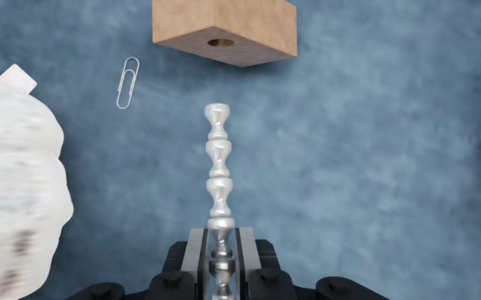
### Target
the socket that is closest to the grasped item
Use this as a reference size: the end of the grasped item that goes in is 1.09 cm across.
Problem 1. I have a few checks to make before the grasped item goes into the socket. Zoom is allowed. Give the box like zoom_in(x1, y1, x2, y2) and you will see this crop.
zoom_in(90, 0, 310, 220)
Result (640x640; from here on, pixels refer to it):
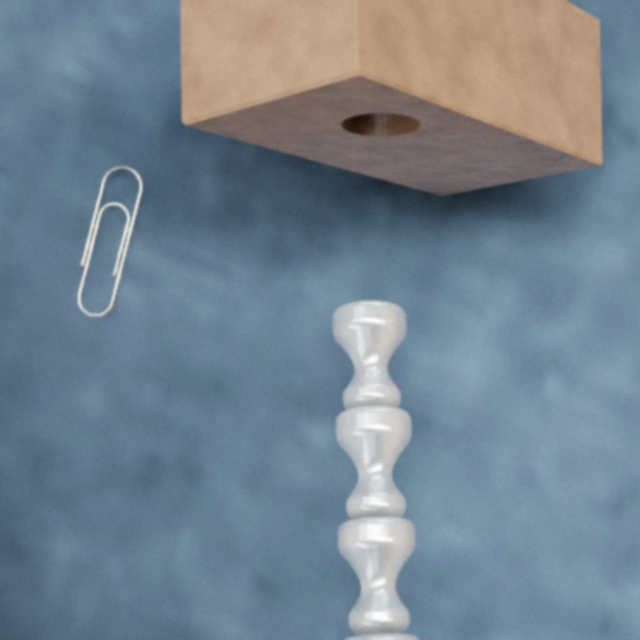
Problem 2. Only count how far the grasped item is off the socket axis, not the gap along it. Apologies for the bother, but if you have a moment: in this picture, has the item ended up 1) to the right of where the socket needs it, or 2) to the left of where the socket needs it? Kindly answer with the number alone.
2
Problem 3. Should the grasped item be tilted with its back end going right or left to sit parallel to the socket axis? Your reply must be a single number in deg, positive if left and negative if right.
1
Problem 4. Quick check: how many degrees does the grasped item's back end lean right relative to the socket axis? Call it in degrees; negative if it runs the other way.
1
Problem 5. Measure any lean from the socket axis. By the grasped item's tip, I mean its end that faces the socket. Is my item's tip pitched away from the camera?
Yes.
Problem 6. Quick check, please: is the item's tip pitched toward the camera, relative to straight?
No
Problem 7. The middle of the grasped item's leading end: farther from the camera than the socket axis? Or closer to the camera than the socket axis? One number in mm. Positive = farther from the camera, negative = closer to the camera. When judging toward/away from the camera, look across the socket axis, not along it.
5
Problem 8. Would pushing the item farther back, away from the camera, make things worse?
Yes
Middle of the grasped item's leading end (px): (369,311)
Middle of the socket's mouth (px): (380,125)
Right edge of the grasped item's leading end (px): (405,310)
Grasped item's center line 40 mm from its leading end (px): (377,578)
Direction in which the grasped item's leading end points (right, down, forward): [-0.04, -0.97, 0.25]
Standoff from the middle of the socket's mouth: 27 mm
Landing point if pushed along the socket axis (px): (366,133)
